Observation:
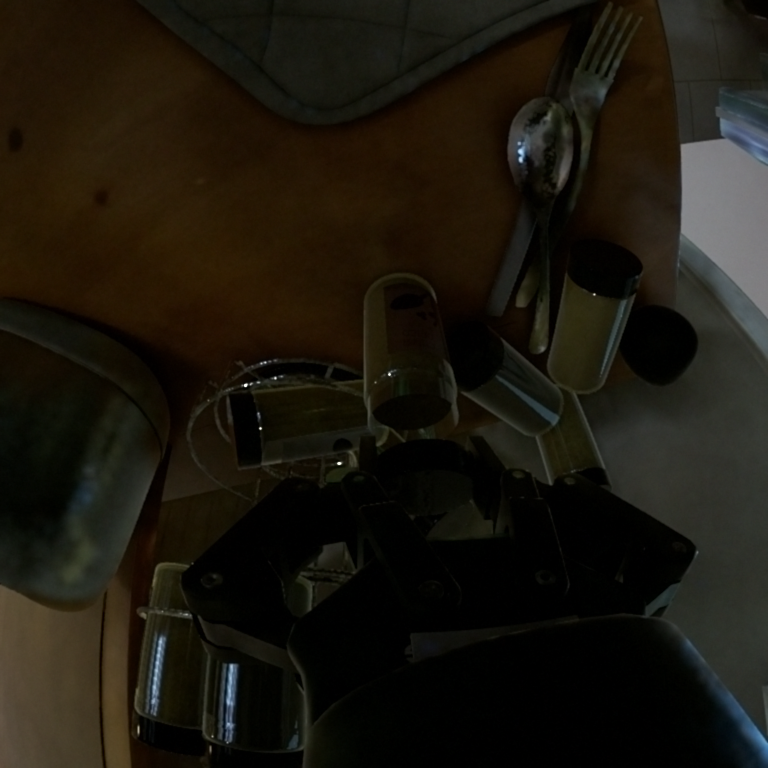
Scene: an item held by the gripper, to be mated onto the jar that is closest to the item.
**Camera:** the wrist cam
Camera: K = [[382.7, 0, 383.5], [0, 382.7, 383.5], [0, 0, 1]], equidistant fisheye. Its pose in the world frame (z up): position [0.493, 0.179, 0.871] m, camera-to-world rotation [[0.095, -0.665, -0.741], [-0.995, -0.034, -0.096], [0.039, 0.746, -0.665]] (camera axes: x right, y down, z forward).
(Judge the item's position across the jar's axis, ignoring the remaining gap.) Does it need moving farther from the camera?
No.
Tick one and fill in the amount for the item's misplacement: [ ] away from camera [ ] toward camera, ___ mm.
Away from camera, 8.5 mm
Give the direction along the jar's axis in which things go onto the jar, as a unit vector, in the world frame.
[0.00, 0.00, -1.00]
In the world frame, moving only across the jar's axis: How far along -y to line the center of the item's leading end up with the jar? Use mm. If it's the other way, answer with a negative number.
-4.3
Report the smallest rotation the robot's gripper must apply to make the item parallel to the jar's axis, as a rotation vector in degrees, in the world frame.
[2, -1, 0]
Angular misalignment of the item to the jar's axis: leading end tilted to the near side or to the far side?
Far side
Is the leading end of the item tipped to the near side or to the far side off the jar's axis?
Far side
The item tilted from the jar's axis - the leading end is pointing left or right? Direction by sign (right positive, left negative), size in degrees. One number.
1
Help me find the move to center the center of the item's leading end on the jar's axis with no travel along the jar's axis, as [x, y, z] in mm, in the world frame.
[7.8, 4.3, 0.0]
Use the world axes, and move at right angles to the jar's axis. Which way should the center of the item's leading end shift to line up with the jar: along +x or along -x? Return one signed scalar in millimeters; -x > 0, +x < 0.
-7.8
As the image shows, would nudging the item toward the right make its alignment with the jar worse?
Yes
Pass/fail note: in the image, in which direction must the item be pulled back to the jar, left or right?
Left
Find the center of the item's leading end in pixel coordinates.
(424, 467)
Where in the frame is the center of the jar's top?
(411, 406)
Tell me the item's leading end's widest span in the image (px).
102
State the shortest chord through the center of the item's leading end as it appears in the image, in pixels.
52
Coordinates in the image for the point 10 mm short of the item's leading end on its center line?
(425, 487)
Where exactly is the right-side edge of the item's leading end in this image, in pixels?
(474, 462)
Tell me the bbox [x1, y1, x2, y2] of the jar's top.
[370, 379, 452, 430]
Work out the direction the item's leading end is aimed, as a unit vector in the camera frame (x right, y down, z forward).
[-0.01, -0.73, 0.68]
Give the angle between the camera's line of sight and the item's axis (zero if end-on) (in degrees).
60
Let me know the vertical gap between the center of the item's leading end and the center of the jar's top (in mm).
26.9
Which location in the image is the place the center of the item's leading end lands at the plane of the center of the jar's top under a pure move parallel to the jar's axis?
(418, 417)
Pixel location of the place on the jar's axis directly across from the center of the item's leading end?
(417, 458)
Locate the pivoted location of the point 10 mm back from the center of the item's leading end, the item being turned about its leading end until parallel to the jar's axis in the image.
(426, 488)
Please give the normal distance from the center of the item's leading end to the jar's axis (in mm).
8.9
